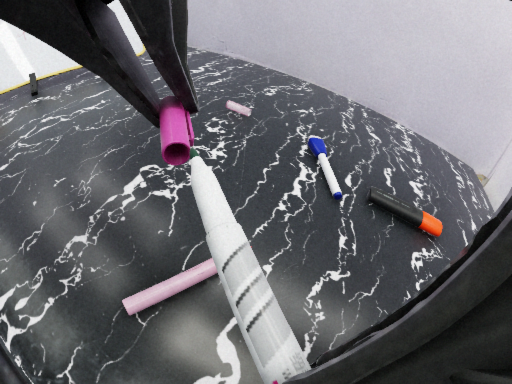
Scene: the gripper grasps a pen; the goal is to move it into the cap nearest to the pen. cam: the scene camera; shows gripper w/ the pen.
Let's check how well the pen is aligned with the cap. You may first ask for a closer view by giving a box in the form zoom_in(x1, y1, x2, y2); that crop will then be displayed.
zoom_in(150, 100, 250, 200)
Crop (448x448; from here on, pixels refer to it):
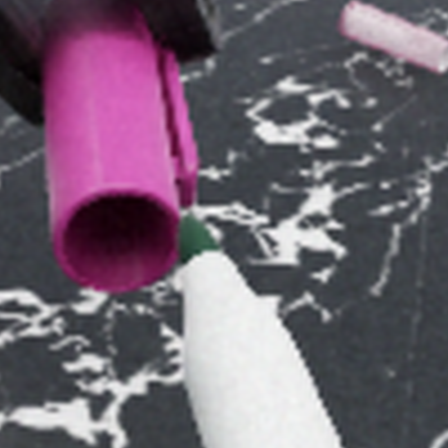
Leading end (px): [187, 218]
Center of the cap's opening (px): [118, 242]
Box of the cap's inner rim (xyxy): [63, 195, 175, 286]
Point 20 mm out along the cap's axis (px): [144, 418]
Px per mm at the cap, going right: 12.3
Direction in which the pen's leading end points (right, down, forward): [-0.39, -0.72, 0.58]
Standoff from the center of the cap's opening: 1.7 mm
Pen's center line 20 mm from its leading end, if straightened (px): [226, 394]
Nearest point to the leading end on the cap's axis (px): [120, 255]

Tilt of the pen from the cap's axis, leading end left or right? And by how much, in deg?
Left, 5°

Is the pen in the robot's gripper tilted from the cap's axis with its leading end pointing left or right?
Left

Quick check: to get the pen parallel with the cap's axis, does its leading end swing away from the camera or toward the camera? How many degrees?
Away, 3°

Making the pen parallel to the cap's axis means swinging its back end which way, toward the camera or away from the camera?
Toward

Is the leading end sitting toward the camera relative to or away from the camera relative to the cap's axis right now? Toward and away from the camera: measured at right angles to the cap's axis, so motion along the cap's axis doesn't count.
Toward

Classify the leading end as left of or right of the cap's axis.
Right

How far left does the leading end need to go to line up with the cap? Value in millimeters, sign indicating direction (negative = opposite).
5.8
